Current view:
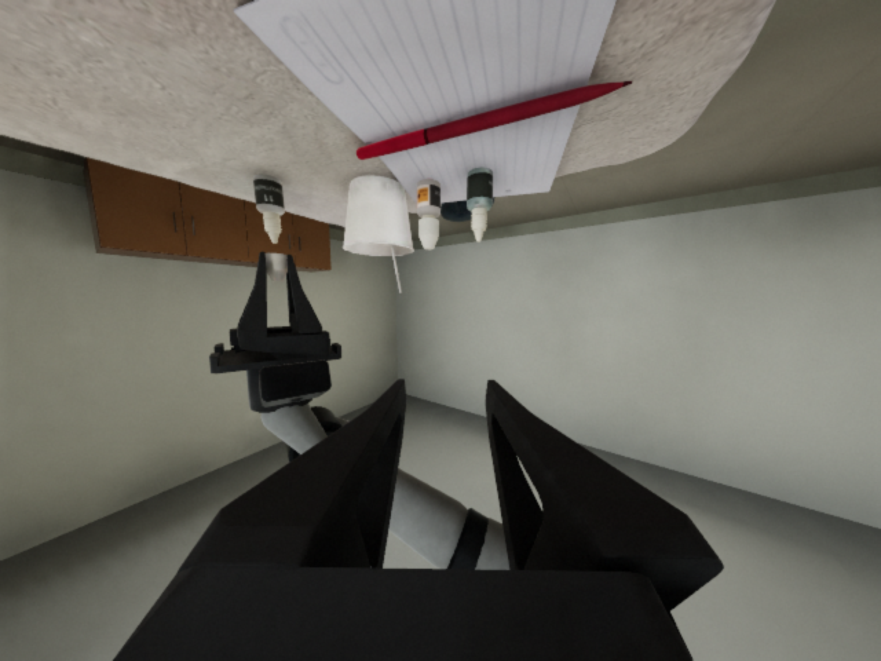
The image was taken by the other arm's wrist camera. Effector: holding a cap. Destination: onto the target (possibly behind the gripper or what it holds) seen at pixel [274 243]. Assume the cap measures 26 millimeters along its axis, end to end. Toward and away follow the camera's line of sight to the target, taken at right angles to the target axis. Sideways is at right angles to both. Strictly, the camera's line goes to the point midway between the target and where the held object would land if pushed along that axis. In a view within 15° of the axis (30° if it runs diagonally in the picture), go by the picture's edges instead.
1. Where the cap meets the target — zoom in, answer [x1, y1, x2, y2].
[210, 200, 350, 340]
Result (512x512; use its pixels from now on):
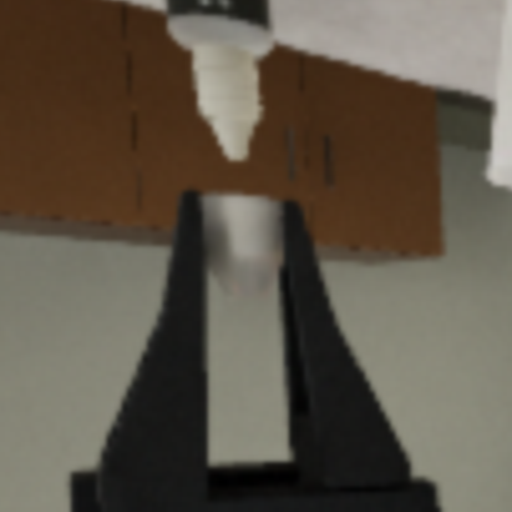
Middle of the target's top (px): (235, 158)
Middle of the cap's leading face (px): (237, 199)
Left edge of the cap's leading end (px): (192, 196)
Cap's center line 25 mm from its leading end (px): (247, 296)
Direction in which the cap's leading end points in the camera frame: [-0.01, -0.99, -0.15]
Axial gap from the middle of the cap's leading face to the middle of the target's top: 9.8 mm
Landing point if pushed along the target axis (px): (235, 160)
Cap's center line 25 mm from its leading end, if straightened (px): (245, 296)
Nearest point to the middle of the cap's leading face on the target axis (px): (238, 198)
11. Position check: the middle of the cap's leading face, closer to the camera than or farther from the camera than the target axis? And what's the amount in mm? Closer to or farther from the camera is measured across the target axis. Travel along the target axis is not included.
Unclear from this view: probably between 13.0 mm closer and 17.0 mm farther. I'd look again from closer, or from another side.
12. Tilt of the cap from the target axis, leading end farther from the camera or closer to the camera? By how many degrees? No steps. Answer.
Closer, 1°
